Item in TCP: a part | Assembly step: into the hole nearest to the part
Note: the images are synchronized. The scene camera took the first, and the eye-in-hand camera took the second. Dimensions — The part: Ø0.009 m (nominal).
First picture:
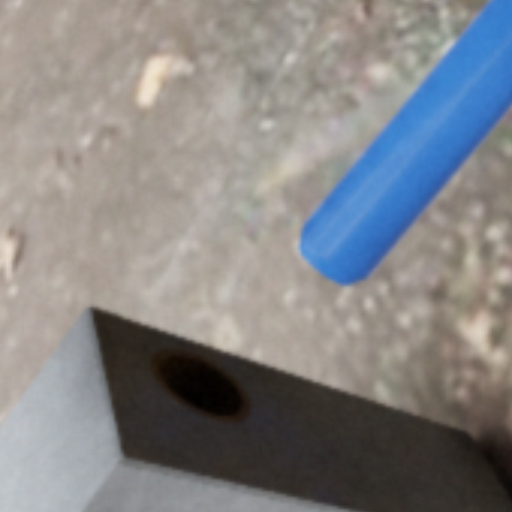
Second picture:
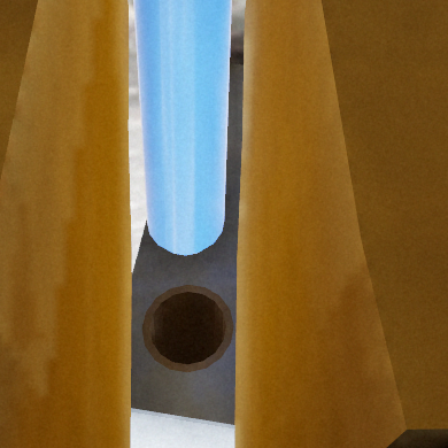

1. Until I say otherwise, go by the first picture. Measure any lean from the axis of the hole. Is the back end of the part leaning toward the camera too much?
No

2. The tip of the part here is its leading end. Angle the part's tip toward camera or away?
away

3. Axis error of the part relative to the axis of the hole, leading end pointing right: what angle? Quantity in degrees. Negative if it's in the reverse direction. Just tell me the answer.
-3.1

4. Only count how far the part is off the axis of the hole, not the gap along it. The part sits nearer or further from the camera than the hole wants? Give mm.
Further, 2.7 mm.
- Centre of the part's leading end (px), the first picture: (325, 265)
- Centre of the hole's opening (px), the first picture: (202, 385)
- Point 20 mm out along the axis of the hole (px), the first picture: (309, 240)
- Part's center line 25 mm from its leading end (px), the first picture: (470, 91)
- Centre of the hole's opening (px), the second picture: (188, 327)
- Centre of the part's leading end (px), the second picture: (185, 230)
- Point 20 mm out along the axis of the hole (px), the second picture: (185, 251)
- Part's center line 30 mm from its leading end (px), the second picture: (183, 56)
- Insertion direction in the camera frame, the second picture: [-0.04, 0.68, 0.73]
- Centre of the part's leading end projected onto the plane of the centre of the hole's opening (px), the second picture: (188, 298)
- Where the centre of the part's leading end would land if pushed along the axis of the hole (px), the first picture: (232, 390)

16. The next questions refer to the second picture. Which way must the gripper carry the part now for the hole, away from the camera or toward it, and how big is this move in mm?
Toward the camera, 4.0 mm.

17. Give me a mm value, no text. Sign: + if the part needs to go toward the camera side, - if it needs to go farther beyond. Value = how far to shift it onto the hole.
4.0
